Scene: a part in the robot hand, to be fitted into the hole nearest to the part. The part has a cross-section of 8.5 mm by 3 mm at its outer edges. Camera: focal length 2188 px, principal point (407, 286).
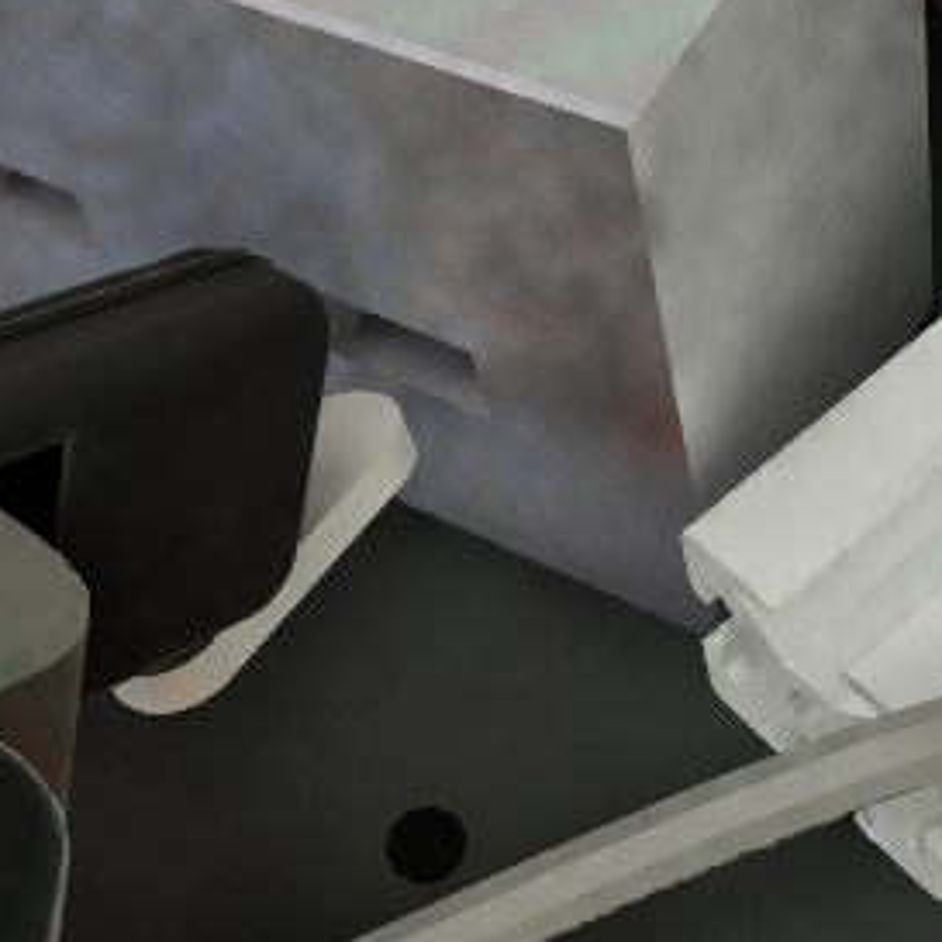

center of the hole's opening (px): (399, 353)
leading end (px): (383, 411)
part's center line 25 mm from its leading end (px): (131, 685)
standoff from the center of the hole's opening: 5 mm
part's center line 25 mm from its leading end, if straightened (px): (154, 726)
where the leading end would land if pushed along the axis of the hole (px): (422, 356)
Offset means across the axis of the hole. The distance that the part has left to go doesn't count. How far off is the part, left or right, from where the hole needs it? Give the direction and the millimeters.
1 mm right
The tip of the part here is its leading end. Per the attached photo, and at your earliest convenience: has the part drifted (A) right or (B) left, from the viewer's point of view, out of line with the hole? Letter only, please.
A
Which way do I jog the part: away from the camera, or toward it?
away
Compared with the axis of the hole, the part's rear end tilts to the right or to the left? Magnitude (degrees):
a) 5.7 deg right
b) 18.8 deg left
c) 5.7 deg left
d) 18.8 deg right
c
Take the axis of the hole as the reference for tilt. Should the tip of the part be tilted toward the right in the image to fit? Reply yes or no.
no
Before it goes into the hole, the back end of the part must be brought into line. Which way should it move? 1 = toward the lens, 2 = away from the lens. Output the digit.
2
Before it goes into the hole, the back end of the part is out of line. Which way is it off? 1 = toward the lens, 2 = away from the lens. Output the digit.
1
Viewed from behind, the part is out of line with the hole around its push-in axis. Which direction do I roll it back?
Clockwise
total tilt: 9.4 deg
